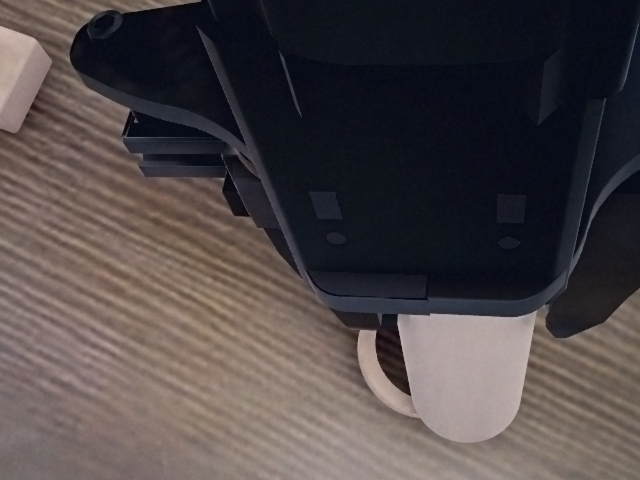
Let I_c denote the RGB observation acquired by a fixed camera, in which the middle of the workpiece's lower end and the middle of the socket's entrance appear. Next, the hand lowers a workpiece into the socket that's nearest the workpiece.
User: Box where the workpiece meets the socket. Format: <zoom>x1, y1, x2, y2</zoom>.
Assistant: <zoom>290, 130, 640, 480</zoom>
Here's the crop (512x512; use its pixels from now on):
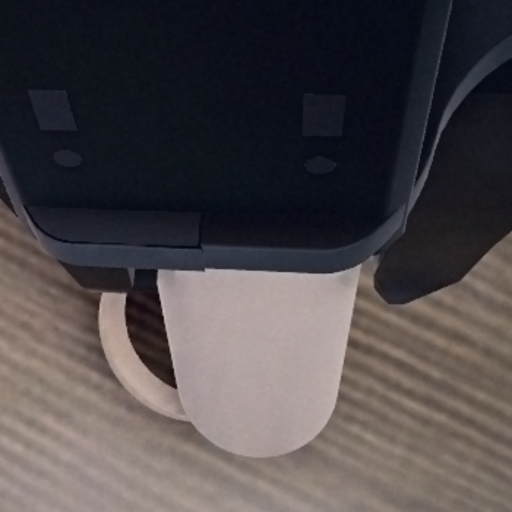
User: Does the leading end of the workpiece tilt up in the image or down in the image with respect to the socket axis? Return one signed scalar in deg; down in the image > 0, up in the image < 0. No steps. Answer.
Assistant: 16.1
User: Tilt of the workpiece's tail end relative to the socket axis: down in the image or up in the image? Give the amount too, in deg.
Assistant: 16.1 degrees up
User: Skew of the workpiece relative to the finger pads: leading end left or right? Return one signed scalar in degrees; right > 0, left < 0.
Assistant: -0.8
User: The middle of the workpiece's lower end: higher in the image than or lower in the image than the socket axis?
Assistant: lower
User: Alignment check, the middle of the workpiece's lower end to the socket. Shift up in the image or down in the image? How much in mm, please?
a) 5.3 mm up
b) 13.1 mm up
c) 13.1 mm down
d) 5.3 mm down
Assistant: b
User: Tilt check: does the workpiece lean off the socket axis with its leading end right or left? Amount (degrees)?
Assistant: 8.7 degrees right
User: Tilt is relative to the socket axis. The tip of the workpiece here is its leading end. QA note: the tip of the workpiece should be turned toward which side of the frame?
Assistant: Left
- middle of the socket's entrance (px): [206, 312]
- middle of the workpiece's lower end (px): [256, 379]
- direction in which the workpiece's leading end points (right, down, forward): [0.17, 0.51, 0.85]
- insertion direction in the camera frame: [0.01, 0.25, 0.97]
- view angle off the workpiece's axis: 19.5 degrees
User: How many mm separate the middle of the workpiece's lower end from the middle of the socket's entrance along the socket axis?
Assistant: Unclear from nearly end-on: about 0 to 21 mm. A side view would settle it.
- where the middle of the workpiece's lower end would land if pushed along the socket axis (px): [251, 381]
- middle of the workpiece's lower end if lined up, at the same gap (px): [210, 308]
